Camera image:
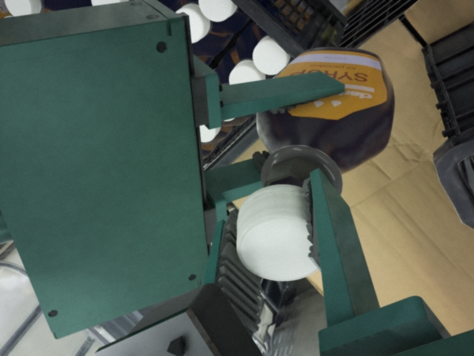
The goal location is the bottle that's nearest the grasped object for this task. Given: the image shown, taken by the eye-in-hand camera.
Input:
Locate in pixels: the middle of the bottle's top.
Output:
(293, 203)
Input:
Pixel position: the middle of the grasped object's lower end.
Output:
(281, 218)
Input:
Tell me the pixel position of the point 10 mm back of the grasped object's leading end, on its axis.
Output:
(282, 235)
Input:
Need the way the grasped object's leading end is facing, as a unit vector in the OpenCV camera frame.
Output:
[0.05, -0.59, 0.80]
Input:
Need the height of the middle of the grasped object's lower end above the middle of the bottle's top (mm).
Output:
12.2
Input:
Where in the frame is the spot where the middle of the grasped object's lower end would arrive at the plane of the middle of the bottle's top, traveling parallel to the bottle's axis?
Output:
(288, 201)
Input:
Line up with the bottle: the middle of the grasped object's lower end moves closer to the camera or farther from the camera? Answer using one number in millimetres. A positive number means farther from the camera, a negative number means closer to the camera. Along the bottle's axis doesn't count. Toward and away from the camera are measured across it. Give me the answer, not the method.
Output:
0.0
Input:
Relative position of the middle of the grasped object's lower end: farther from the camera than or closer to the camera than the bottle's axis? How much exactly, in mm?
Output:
0.0 mm
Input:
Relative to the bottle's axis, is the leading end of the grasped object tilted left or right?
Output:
Left
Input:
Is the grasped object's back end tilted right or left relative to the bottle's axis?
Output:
Right
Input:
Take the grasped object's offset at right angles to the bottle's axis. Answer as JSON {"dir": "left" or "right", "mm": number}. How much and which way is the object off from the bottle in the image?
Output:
{"dir": "left", "mm": 2.3}
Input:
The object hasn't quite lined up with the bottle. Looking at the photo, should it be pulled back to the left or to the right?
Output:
It should be pulled back to the right.
